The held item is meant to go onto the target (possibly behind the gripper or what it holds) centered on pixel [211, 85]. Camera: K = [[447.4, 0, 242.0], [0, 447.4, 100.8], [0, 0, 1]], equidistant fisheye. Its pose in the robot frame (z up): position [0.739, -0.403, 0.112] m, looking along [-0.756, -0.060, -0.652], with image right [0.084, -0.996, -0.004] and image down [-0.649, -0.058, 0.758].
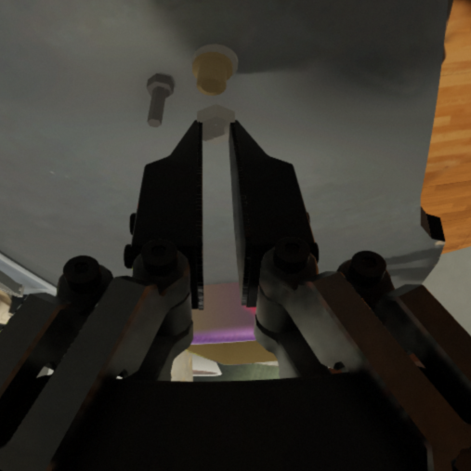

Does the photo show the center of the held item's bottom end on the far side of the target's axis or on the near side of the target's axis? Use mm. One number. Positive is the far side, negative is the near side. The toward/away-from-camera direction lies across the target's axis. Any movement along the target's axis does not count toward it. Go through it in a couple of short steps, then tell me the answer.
Leading end at [215, 118], target at [211, 85]
Gap along the axis ≈ 15.2 mm
Pushed straight on, it lands at [217, 82]
Its miss has a component of 3.7 px to the near side
Scale that way ≈ 2.07 px/mm
Offset = 3.7 / 2.07 = 1.8 mm
Answer: -1.8

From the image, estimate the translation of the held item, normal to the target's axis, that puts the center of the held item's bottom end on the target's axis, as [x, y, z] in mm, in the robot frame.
[-1.8, 2.0, 0.0]

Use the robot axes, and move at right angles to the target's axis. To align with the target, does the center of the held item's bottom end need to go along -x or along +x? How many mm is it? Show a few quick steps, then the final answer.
Move right ≈ -2.0 mm, along [-0.01, -1.00, 0.00]
Move to the far side ≈ 1.8 mm, along [-1.00, 0.01, 0.00]
x: -2.0 × -0.01 + 1.8 × -1.0 = -1.8 mm
Answer: -x, 1.8 mm

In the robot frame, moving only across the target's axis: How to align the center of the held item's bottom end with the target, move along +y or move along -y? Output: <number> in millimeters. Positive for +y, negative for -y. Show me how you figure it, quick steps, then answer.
Move right ≈ -2.0 mm, along [-0.01, -1.00, 0.00]
Move to the far side ≈ 1.8 mm, along [-1.00, 0.01, 0.00]
y: -2.0 × -1.0 + 1.8 × 0.01 = 2.0 mm
Answer: 2.0

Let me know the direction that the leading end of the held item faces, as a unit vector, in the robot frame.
[-0.08, 0.05, -1.00]

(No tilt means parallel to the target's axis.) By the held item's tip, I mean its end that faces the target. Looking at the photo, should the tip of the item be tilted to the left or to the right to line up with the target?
To the right.

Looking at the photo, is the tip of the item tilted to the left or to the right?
To the left.

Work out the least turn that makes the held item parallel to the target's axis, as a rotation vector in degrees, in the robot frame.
[-3, -4, 0]

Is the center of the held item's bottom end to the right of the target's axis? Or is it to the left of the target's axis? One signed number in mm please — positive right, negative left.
2.0

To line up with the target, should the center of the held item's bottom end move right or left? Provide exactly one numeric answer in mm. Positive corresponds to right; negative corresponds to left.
-2.0

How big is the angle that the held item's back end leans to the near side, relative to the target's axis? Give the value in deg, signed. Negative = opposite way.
4

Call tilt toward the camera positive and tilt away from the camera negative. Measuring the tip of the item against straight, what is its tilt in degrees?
-4°

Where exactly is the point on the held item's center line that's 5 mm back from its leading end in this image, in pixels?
[215, 131]

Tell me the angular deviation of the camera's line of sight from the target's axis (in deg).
47°

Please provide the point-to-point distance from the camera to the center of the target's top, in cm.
14.8 cm
